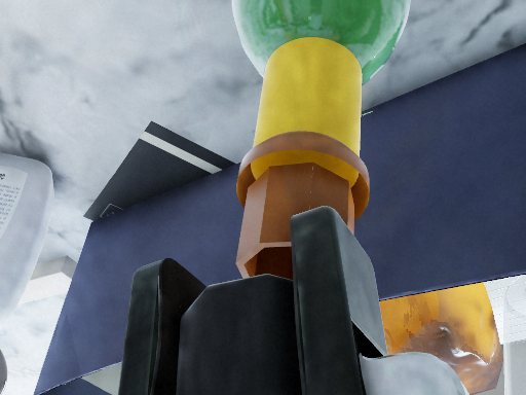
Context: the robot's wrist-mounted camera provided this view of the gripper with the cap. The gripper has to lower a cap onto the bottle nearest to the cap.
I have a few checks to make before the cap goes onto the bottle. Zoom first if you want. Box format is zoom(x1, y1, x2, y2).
zoom(90, 75, 410, 395)
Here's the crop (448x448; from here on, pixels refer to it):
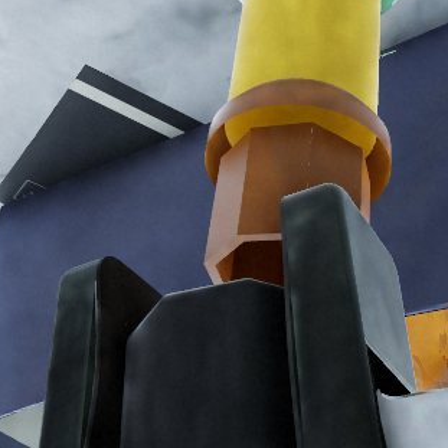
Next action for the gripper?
Swing the cap's back end 8 degrees to the left, pivoting on its leading end. Shift the cap 5 mm to the right and 3 mm away from the viewer. Then guide it straight on.
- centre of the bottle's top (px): (286, 278)
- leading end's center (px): (237, 332)
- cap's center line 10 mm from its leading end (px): (241, 408)
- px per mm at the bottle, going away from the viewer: 4.0
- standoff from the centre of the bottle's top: 10 mm
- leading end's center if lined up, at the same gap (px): (279, 347)
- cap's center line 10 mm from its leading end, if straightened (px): (228, 408)
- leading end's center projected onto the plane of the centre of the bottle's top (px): (246, 262)
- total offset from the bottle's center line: 6 mm
